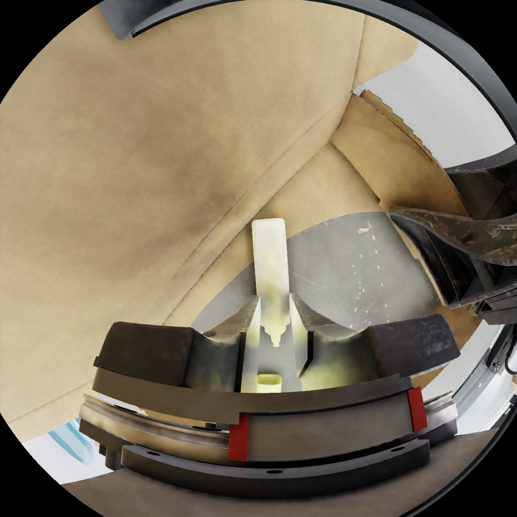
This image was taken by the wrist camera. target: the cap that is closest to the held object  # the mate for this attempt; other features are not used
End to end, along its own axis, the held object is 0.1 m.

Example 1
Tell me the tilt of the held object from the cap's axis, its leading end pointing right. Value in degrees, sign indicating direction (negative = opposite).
+4.5
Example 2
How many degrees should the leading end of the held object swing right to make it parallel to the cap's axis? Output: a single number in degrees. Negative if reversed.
-4.5
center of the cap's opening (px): [268, 379]
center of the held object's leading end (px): [276, 346]
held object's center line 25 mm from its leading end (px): [274, 319]
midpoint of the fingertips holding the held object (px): [273, 293]
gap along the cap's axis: 36.9 mm
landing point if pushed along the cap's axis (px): [274, 379]
